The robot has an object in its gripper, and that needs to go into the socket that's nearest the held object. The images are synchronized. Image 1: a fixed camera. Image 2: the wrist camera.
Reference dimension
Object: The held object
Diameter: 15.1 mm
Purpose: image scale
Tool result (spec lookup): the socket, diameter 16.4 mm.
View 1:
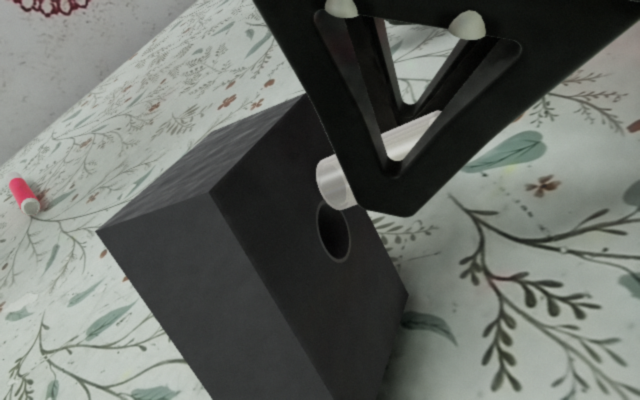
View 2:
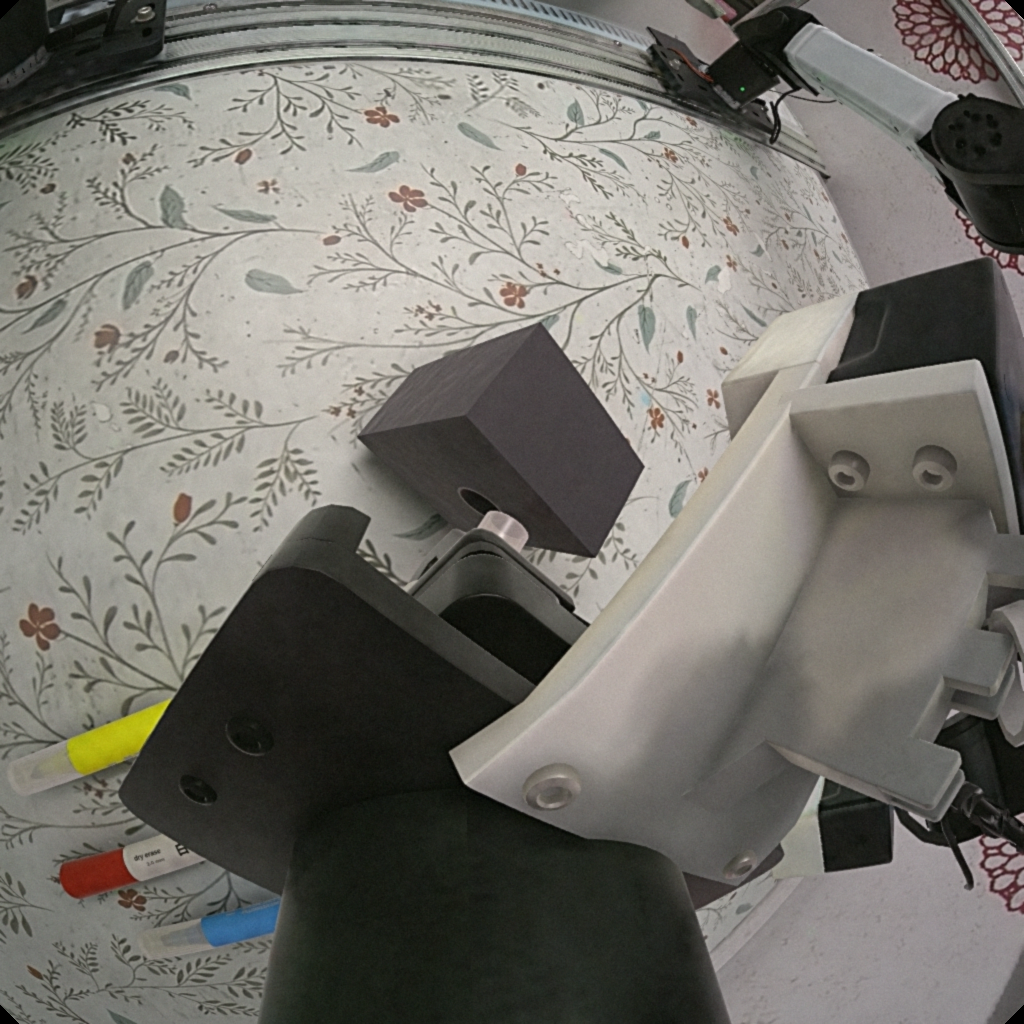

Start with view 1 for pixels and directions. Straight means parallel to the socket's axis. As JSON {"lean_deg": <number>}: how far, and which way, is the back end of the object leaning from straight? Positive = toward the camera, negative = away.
{"lean_deg": 4.7}
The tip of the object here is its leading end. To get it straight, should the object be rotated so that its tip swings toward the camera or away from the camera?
Toward the camera
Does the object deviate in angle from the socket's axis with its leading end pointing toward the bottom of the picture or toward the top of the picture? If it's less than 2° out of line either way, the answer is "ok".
down
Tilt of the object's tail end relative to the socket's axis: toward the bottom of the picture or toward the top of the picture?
up
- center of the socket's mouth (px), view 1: (334, 230)
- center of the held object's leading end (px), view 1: (332, 184)
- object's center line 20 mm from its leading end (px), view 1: (393, 160)
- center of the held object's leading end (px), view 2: (507, 526)
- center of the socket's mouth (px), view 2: (480, 504)
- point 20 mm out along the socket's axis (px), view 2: (447, 554)
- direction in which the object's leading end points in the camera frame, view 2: [0.49, -0.76, 0.43]
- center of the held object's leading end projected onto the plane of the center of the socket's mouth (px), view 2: (512, 518)
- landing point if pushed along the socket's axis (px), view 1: (323, 187)
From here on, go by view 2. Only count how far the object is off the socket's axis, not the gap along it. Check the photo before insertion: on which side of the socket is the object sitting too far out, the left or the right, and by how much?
The right, 10.9 mm
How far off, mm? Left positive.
-10.9 mm
